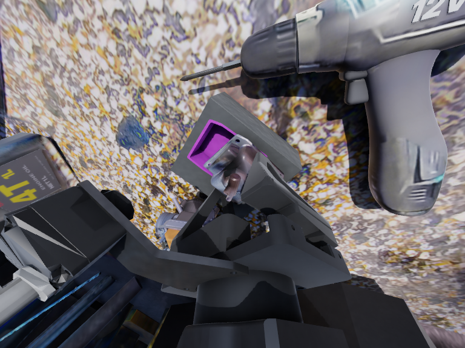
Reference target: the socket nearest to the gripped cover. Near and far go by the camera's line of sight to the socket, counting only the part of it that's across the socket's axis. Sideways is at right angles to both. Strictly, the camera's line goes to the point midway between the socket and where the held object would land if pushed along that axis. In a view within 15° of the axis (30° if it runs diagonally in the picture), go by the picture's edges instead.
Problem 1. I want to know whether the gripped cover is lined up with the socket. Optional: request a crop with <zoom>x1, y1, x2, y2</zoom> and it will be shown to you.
<zoom>140, 70, 350, 280</zoom>
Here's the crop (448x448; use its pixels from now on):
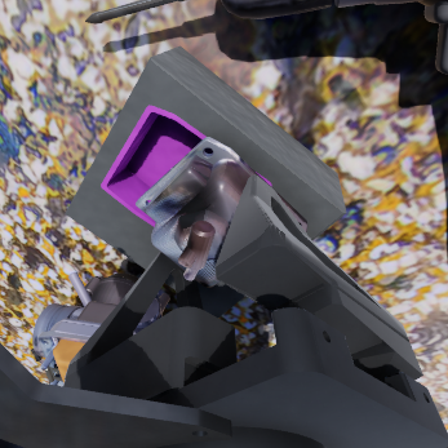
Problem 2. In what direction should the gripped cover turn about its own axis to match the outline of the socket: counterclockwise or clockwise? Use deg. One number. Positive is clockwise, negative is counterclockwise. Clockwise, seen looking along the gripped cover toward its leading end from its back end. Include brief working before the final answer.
Across its leading end, its midline runs from x=173, y=166 to x=264, y=252
Matched to the socket, that would run from x=166, y=174 to x=272, y=246
So it's rolled about 10° clockwise
So: -10
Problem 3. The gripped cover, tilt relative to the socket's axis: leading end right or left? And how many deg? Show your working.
Leading end at x=221, y=211
30 mm back along its center line: x=213, y=248
If it were straight, that would be at x=209, y=245
The difference has a component of 5.7 px right
At about 2.26 px/mm, that's 5.7 / 2.26 = 2.5 mm
Its back end leans asin(2.5 / 30) = 5° that way, so its leading end points left
So: left, 5°
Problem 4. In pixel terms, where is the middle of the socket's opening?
x=181, y=187
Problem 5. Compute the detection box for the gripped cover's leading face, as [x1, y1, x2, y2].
[136, 125, 310, 276]
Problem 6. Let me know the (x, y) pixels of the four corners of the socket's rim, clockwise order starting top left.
x=157, y=101, x=269, y=187, x=201, y=257, x=104, y=188
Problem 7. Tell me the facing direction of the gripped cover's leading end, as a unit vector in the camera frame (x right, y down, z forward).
[0.17, -0.57, 0.81]
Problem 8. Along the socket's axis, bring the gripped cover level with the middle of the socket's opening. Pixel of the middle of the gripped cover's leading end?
x=224, y=203
